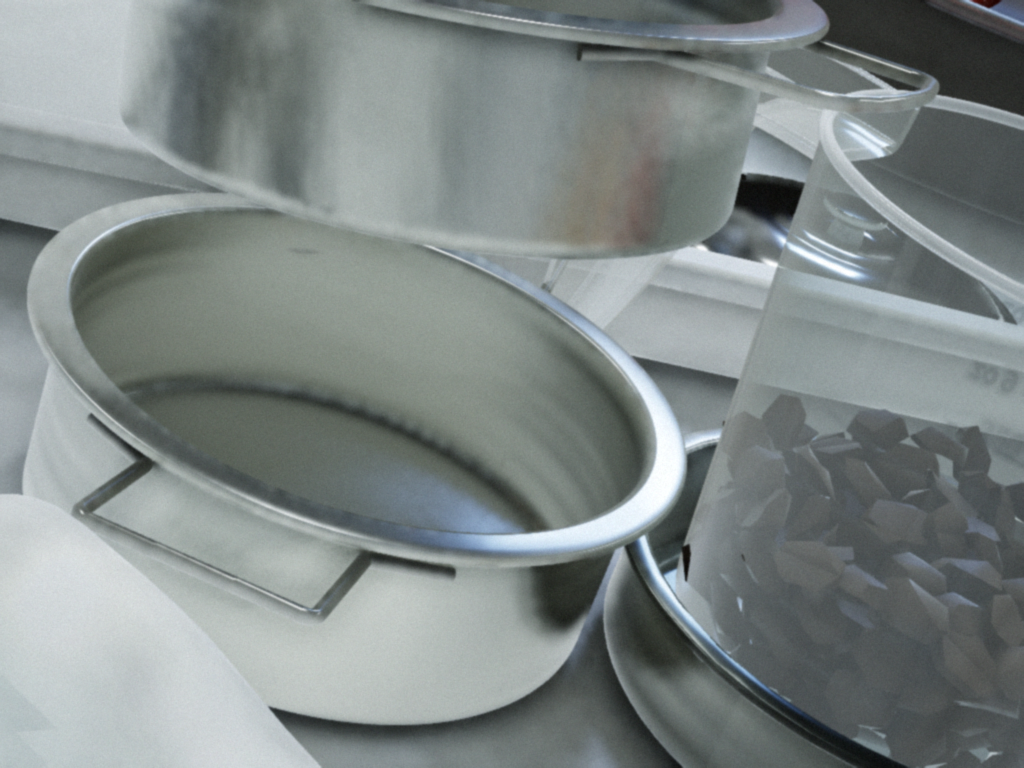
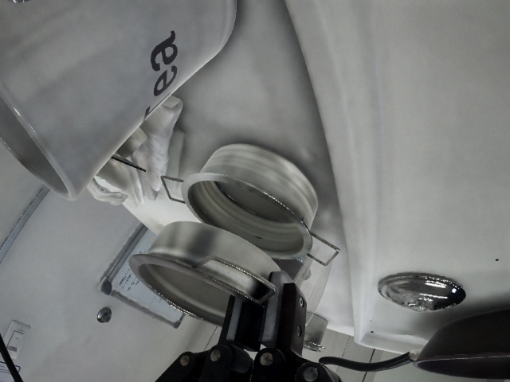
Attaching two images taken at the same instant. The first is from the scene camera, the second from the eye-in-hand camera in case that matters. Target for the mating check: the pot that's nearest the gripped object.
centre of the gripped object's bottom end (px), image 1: [427, 159]
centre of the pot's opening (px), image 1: [370, 352]
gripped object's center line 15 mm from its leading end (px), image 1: [445, 53]
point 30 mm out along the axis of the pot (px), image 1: [432, 169]
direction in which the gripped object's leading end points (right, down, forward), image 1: [-0.18, 0.92, 0.35]
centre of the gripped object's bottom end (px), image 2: [220, 262]
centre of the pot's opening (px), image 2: [242, 224]
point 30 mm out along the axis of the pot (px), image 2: [222, 262]
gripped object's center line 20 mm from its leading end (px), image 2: [208, 289]
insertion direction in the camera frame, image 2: [0.41, -0.76, 0.51]
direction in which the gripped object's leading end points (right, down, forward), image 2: [0.32, -0.69, 0.65]
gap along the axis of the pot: 31 mm
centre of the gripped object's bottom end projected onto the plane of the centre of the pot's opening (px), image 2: [241, 223]
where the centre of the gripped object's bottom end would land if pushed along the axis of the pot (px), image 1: [363, 351]
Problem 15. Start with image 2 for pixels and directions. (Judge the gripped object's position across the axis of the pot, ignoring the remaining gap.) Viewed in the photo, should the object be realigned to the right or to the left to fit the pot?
Right
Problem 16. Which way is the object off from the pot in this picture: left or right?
left
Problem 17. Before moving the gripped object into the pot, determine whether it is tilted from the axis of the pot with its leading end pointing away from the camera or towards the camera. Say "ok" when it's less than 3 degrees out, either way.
away
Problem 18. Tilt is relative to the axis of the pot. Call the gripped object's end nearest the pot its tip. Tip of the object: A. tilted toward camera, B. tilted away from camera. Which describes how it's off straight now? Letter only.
B
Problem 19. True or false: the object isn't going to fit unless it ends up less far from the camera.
False
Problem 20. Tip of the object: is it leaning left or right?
Left.
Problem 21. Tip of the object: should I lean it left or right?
Right.
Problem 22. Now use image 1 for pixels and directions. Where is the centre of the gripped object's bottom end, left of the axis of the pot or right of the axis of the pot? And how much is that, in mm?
1 mm left
